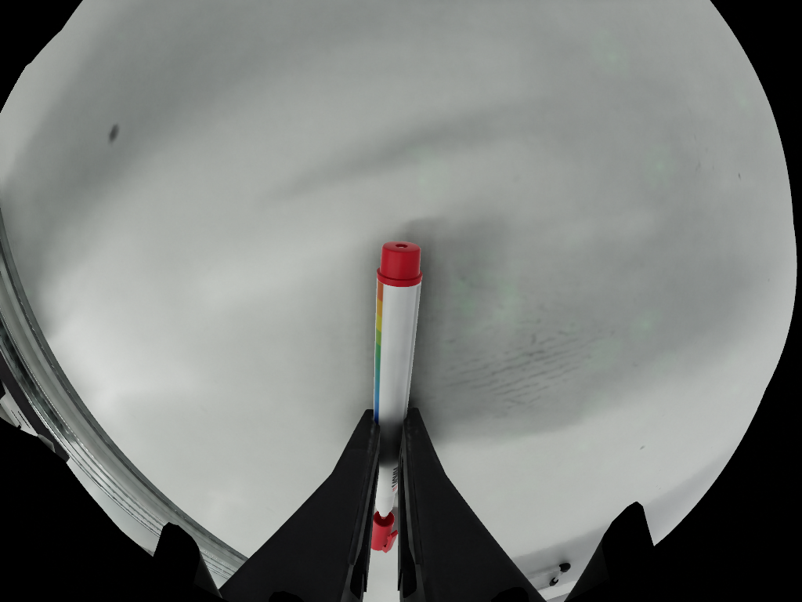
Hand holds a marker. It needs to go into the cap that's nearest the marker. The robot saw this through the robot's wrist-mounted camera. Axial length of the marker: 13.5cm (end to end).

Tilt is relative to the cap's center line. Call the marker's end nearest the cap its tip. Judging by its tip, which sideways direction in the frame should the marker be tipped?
Left

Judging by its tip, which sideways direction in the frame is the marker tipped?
Right

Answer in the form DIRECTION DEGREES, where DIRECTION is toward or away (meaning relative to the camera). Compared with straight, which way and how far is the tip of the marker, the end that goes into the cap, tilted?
away 2
